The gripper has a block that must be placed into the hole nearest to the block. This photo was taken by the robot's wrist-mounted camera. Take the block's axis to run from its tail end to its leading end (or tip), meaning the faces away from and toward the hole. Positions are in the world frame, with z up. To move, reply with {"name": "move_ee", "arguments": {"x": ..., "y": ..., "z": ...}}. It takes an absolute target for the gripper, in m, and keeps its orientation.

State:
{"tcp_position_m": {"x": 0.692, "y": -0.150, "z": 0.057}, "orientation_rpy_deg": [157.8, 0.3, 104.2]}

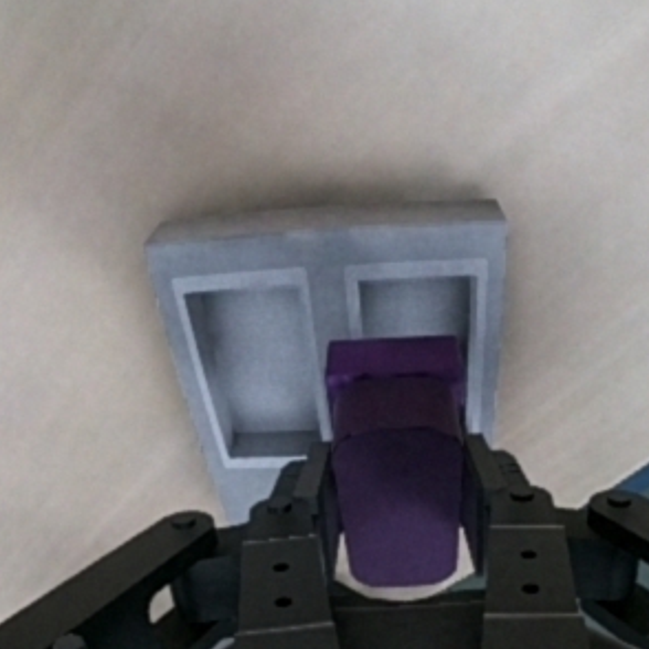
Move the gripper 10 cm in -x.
{"name": "move_ee", "arguments": {"x": 0.592, "y": -0.150, "z": 0.057}}
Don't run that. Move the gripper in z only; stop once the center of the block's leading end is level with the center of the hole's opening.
{"name": "move_ee", "arguments": {"x": 0.692, "y": -0.150, "z": 0.034}}
